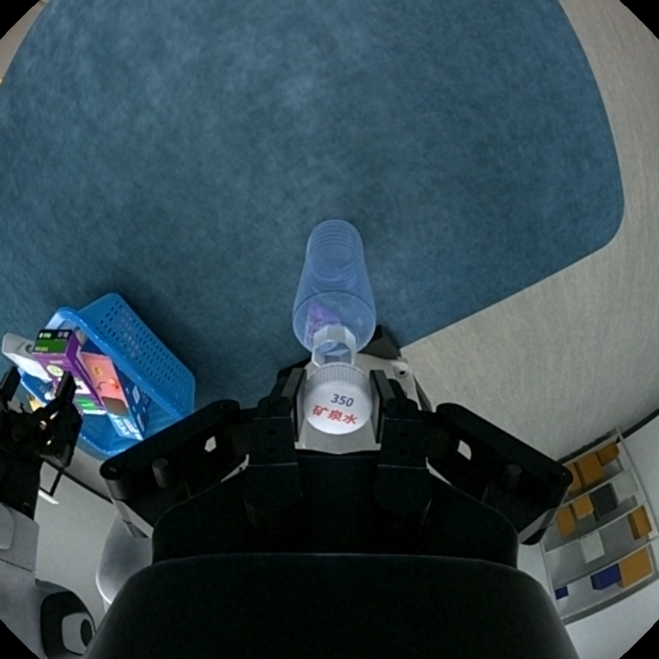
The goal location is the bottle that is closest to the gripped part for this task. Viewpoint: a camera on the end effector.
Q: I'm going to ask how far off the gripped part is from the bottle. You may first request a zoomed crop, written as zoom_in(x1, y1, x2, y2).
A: zoom_in(250, 270, 420, 440)
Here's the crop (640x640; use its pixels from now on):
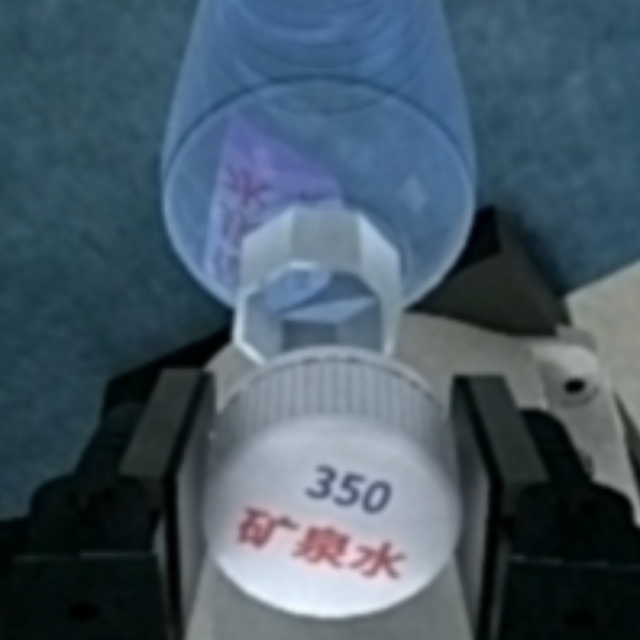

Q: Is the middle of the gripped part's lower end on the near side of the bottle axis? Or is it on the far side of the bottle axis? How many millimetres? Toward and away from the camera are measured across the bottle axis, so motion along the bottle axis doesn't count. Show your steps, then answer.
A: Leading end at (332, 448), bottle at (316, 325)
Gap along the axis ≈ 29.8 mm
Pushed straight on, it lands at (332, 300)
Its miss has a component of 24.6 px to the near side
Scale that way ≈ 4.7 px/mm
Offset = 24.6 / 4.7 = 5.2 mm
Answer: 5.2 mm to the near side

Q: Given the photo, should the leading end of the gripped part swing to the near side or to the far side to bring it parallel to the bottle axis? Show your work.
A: If it were straight, the gripped part would be seen about 50° from end-on
It's seen about 36° from end-on
Its tail end leans 50 - 36 = 14° to the near side, so its leading end points to the far side
Answer: Near side

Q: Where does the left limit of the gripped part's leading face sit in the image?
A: (210, 446)

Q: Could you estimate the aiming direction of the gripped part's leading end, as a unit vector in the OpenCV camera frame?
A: [0.03, -0.42, 0.91]

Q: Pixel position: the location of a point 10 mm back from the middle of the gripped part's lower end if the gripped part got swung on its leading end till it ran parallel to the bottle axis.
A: (332, 507)

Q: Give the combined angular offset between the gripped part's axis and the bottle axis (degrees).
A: 14
